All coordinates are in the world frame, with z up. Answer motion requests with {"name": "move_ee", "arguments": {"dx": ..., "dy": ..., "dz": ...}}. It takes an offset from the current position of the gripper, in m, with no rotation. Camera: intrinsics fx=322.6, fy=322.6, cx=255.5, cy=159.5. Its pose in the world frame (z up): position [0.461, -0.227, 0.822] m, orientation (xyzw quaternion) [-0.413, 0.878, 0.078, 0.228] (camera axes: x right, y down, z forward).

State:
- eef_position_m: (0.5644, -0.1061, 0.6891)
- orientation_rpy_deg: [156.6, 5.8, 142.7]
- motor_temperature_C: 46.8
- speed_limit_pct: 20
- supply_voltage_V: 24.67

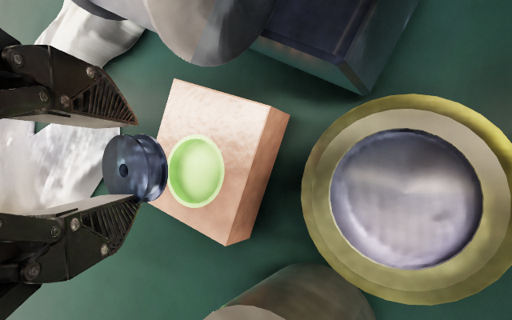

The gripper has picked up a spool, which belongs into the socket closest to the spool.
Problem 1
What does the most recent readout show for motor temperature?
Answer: 46.8 C

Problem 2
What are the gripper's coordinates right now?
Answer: (0.5644, -0.1061, 0.6891)

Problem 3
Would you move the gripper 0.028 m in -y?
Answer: {"name": "move_ee", "arguments": {"dx": 0.0000, "dy": -0.0280, "dz": 0.0000}}

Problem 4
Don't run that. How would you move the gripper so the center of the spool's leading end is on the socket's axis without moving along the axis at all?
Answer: {"name": "move_ee", "arguments": {"dx": -0.0086, "dy": -0.0088, "dz": 0.0000}}
